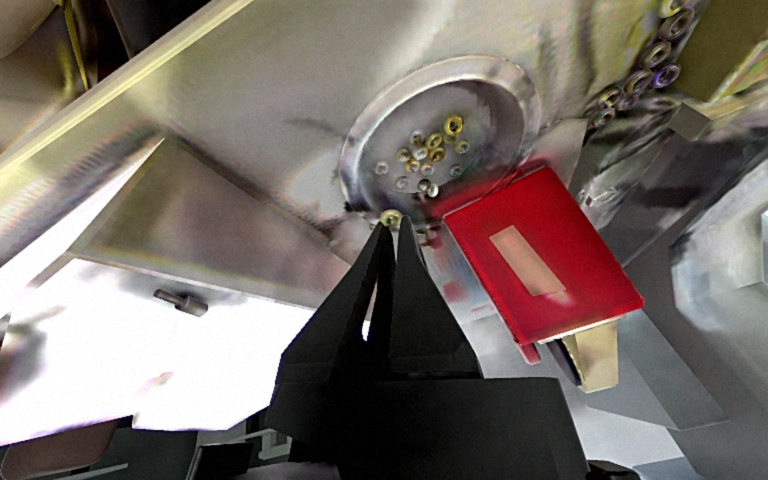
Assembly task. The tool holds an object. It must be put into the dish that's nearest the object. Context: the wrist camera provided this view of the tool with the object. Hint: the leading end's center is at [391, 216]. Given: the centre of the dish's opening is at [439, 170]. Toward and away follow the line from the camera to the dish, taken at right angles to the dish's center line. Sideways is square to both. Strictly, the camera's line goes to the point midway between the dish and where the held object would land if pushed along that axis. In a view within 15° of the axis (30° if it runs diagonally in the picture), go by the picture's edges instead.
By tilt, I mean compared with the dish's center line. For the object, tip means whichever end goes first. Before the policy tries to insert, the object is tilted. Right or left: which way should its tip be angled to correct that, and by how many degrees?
Left, 12.0 degrees

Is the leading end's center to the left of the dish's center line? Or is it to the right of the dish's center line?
Left

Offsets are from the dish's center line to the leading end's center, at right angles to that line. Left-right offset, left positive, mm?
31.6 mm

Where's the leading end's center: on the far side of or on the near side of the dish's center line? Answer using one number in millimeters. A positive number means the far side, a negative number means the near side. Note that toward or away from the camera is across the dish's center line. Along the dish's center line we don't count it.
-12.4
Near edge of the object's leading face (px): [387, 208]
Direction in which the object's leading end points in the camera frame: [0.01, -0.82, 0.57]
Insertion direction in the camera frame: [-0.22, -0.81, 0.55]

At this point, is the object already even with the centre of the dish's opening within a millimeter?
No
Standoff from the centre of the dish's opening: 26.3 mm
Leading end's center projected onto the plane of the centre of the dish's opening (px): [380, 179]
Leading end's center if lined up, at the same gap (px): [457, 204]
